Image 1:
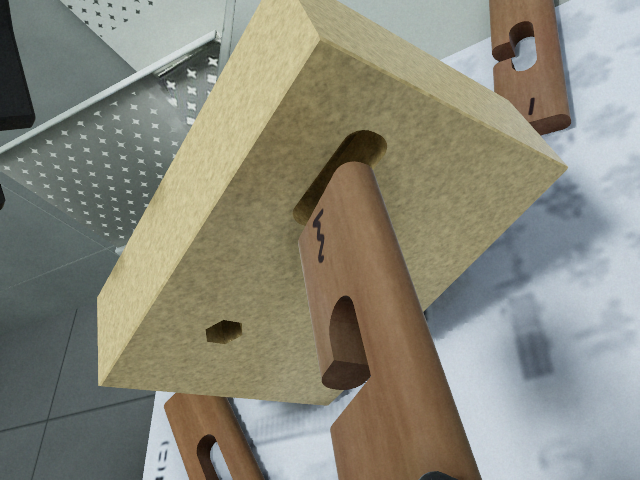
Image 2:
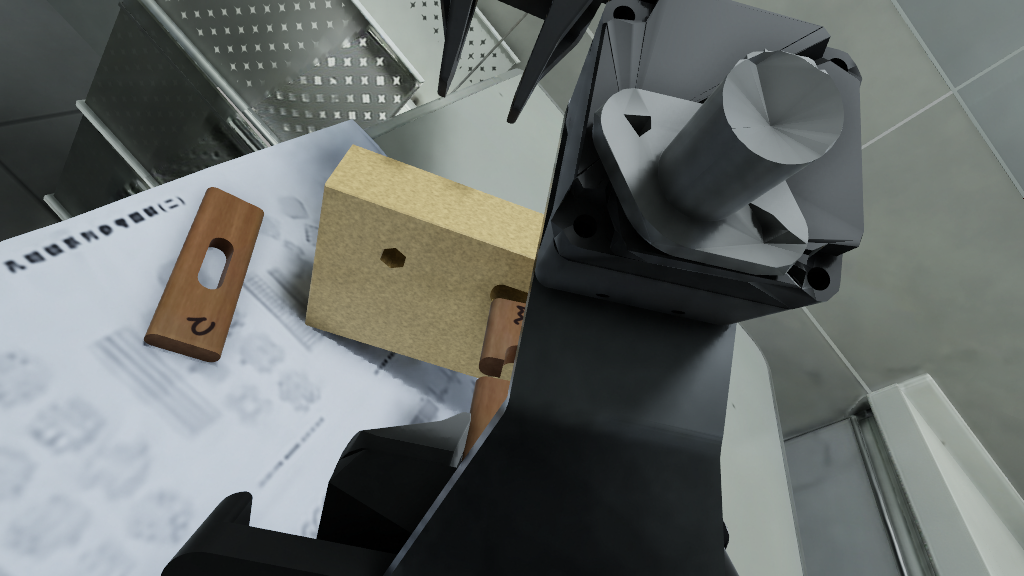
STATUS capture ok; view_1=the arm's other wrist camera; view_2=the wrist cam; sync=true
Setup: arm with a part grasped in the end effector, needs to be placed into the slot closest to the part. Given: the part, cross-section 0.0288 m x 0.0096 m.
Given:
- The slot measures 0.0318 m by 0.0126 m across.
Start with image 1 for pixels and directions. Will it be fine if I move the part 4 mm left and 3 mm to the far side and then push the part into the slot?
No. That move goes the wrong way. Swing the part's rear end 6 deg right and 5 deg to the far side, pivoting on its leading end. Turn it 9 deg clockwise, as seen from its rear end. Shift the part 4 mm right and 3 mm to the far side. Then slide it straight in.
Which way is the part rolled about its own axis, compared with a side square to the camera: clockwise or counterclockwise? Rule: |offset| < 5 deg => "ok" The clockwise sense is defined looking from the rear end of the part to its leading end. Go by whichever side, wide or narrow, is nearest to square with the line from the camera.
clockwise
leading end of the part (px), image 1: [334, 210]
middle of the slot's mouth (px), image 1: [338, 181]
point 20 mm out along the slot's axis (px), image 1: [363, 237]
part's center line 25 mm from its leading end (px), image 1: [354, 290]
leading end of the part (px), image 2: [522, 311]
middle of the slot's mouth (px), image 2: [523, 302]
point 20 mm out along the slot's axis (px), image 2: [519, 332]
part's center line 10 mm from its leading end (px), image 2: [520, 325]
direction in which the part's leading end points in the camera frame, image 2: [0.08, -0.55, 0.83]
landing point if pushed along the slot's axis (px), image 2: [524, 294]
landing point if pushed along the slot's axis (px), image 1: [321, 180]
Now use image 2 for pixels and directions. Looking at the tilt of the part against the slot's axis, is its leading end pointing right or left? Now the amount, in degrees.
0 deg
